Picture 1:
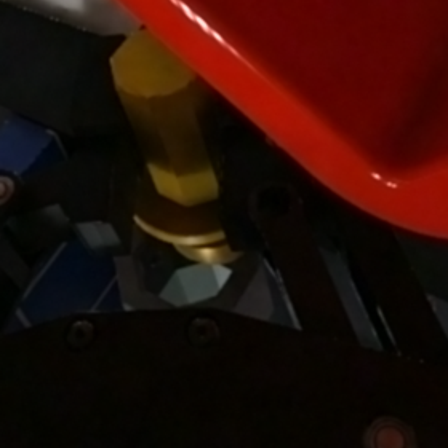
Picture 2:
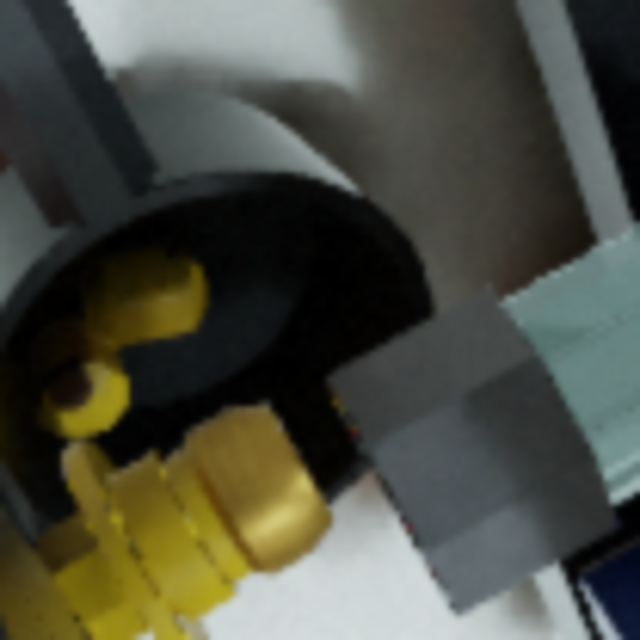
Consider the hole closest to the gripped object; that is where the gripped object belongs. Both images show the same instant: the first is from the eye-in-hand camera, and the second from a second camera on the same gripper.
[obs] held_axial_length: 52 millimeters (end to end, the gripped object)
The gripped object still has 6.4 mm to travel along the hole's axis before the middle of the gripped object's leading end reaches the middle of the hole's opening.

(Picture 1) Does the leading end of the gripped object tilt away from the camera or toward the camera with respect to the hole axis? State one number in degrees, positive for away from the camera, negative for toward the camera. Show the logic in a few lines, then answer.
Leading end at (218, 231)
50 mm back along its center line: (161, 66)
If it were straight, that would be at (166, 62)
The difference has a component of 2.9 px toward the camera
At about 4.53 px/mm, that's 2.9 / 4.53 = 0.6 mm
Its back end leans asin(0.6 / 50) = 1° that way, so its leading end points away from the camera
Answer: 1
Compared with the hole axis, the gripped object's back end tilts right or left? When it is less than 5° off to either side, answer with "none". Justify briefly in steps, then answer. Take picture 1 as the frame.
Leading end at (218, 231)
50 mm back along its center line: (161, 66)
If it were straight, that would be at (166, 62)
The difference has a component of 5.9 px left
At about 6.37 px/mm, that's 5.9 / 6.37 = 0.9 mm
Its back end leans asin(0.9 / 50) = 1° that way, so its leading end points right
Answer: none
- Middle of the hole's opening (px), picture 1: (185, 257)
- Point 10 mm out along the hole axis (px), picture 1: (175, 231)
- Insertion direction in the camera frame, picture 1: [0.20, 0.67, 0.72]
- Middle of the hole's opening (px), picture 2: (388, 496)
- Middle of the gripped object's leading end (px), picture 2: (302, 462)
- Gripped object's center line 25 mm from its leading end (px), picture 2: (103, 577)
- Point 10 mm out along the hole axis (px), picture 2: (308, 541)
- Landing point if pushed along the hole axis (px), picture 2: (353, 433)
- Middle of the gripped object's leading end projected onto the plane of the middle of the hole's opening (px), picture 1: (223, 248)
